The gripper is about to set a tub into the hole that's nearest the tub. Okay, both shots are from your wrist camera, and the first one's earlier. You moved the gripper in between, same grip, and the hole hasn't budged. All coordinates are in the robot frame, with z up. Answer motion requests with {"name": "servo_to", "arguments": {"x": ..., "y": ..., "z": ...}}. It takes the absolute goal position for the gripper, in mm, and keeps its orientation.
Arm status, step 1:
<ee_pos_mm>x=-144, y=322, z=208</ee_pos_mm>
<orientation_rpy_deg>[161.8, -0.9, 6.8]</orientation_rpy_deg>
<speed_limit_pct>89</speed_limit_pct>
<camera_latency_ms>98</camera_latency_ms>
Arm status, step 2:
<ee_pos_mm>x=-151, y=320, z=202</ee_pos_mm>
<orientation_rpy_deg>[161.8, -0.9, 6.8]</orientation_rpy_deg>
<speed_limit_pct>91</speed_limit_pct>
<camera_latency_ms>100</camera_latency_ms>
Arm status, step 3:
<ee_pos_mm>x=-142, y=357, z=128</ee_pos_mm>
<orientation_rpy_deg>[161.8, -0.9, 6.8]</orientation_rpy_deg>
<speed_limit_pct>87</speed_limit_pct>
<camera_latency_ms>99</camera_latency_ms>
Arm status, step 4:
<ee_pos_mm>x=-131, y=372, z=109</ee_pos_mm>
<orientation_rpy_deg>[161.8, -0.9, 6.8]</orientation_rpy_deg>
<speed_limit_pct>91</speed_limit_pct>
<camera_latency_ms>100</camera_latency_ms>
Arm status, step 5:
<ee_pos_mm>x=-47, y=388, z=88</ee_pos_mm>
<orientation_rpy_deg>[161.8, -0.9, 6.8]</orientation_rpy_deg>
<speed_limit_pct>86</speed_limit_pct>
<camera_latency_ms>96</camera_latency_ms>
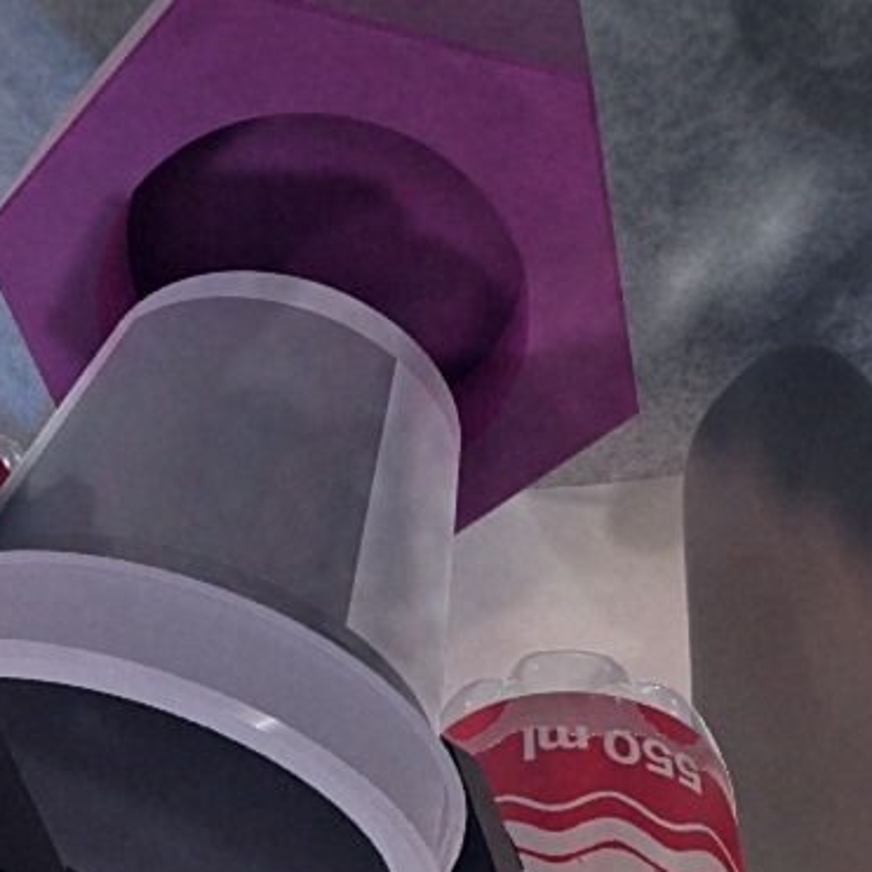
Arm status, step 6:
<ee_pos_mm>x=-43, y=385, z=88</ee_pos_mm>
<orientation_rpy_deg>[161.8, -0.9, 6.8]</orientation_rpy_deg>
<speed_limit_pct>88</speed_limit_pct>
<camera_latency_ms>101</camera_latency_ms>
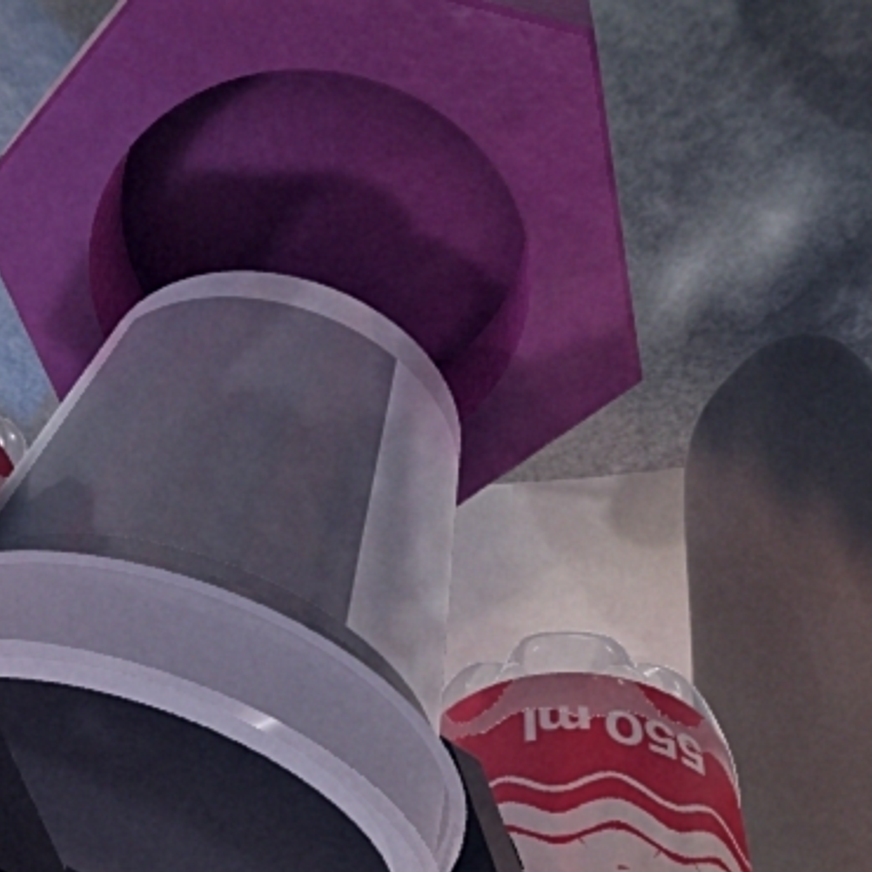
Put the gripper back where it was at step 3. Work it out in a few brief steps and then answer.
Now at x=-43, y=385, z=88
Move by x=-99, y=-28, z=40
x: -43 - 99 = -142
y: 385 - 28 = 357
z: 88 + 40 = 128
Answer: {"name": "servo_to", "arguments": {"x": -142, "y": 357, "z": 128}}
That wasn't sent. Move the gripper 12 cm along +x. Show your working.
Now at x=-43, y=385, z=88
Move by x=120, y=0, z=0
x: -43 + 120 = 77
y: 385 + 0 = 385
z: 88 + 0 = 88
Answer: {"name": "servo_to", "arguments": {"x": 77, "y": 385, "z": 88}}
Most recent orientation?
[161.8, -0.9, 6.8]
